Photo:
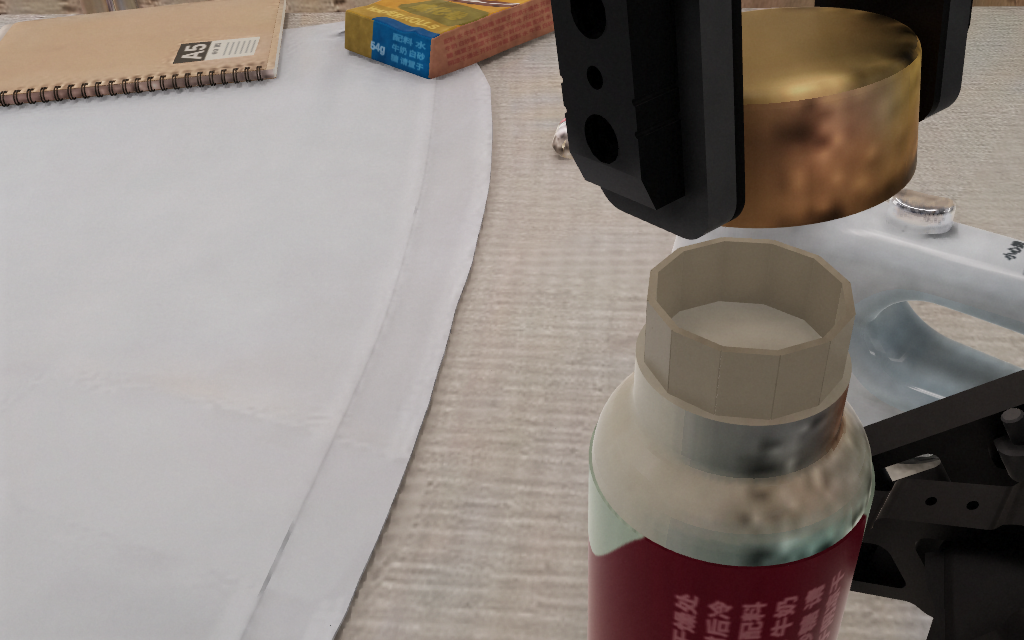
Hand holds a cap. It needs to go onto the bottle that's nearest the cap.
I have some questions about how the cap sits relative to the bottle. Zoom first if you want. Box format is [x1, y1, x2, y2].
[480, 40, 990, 550]
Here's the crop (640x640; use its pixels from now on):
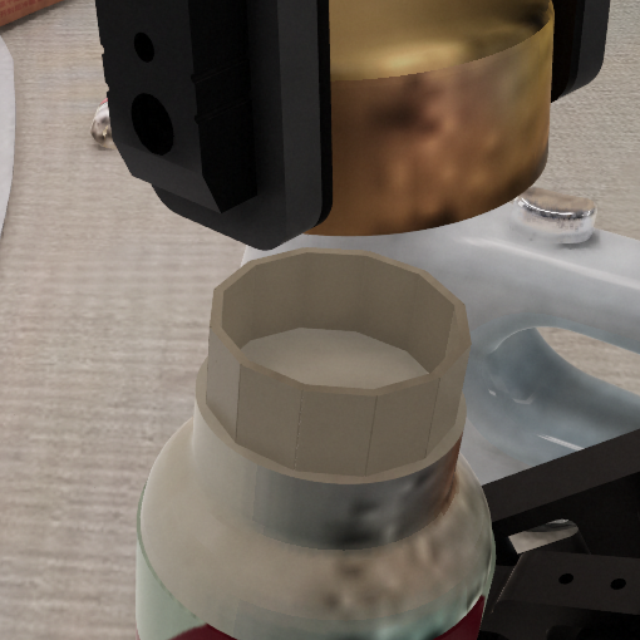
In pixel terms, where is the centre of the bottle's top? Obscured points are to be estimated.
(338, 315)
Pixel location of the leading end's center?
(364, 160)
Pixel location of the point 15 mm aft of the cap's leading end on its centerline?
(362, 37)
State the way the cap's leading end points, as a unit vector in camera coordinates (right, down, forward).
[0.15, 0.85, 0.51]
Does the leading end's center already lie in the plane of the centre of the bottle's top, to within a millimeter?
no
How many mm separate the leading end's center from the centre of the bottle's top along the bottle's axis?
26.0 mm
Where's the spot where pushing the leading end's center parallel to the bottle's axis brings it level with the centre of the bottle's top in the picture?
(343, 335)
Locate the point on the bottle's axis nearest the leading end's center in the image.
(358, 141)
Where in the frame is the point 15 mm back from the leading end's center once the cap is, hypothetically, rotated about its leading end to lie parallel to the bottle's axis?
(378, 41)
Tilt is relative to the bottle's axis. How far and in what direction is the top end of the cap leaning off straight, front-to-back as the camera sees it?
4° away from the camera
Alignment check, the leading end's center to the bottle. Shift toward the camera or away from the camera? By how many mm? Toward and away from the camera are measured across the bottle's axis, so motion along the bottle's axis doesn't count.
away, 4.6 mm
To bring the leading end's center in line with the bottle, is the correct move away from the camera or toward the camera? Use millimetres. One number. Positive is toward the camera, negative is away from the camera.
-4.6
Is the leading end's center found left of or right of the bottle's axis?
right
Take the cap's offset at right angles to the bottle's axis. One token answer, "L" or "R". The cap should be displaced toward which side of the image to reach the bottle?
L
